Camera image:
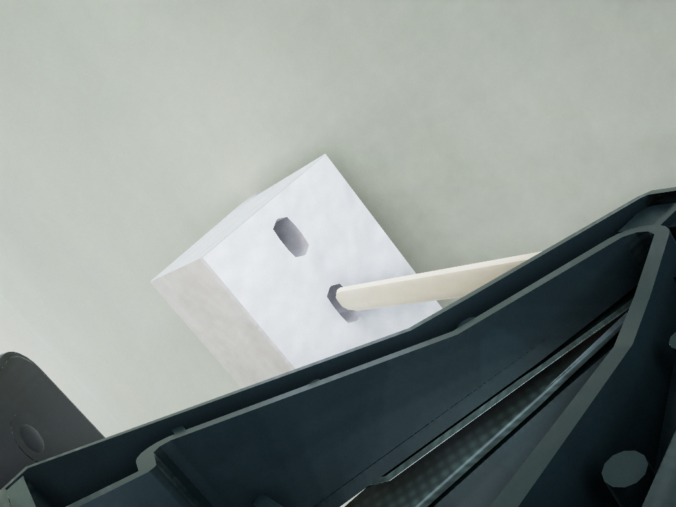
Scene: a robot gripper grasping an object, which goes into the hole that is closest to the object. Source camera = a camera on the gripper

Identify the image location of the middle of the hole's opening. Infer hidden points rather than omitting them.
(344, 303)
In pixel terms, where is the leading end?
(339, 300)
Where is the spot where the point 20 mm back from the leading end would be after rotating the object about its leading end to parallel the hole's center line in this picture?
(391, 292)
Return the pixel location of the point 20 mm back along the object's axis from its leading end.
(408, 289)
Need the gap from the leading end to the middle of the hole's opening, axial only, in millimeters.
2 mm
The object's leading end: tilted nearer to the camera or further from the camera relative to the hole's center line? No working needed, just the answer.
nearer
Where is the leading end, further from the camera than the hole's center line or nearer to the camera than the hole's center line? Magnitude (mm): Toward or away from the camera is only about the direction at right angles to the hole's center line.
nearer, 2 mm
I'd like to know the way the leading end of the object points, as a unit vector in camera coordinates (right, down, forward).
[-0.61, 0.15, 0.77]
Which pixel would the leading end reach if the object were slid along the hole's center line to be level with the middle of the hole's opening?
(335, 301)
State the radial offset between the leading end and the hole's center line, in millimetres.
2 mm
